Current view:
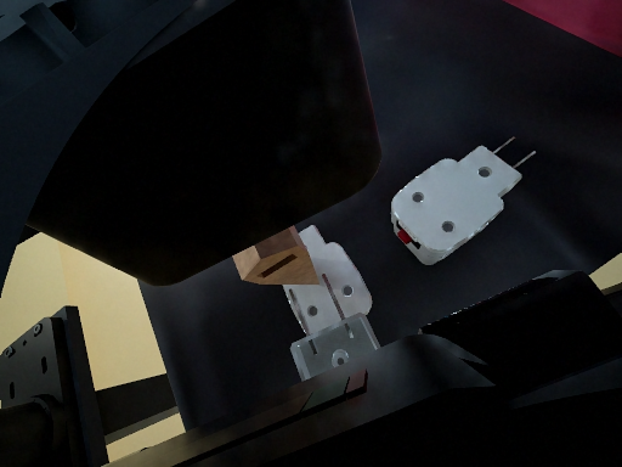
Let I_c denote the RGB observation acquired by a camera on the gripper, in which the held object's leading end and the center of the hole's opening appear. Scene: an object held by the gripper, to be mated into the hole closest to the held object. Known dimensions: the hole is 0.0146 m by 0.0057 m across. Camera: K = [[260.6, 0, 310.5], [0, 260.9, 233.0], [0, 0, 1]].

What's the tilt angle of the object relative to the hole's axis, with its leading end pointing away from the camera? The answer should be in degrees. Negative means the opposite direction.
-4.2

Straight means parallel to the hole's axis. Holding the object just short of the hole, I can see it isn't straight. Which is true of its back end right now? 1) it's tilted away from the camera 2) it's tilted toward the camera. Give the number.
1

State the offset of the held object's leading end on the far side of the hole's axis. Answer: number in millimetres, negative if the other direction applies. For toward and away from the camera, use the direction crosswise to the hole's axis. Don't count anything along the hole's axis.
5.2

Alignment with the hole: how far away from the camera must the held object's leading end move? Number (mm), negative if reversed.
-5.2

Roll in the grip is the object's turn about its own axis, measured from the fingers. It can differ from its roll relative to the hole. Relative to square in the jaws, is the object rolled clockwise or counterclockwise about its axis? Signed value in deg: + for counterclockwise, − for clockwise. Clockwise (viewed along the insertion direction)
-8.7

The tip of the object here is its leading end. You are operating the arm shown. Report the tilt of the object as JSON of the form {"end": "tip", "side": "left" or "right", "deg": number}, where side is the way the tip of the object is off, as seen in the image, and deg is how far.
{"end": "tip", "side": "right", "deg": 3.9}

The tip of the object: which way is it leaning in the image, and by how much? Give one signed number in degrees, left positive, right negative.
-3.9°

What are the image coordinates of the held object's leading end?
(307, 282)

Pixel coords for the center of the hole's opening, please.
(277, 266)

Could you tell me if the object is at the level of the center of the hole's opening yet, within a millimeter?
no

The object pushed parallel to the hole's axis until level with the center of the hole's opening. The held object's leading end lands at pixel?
(297, 262)
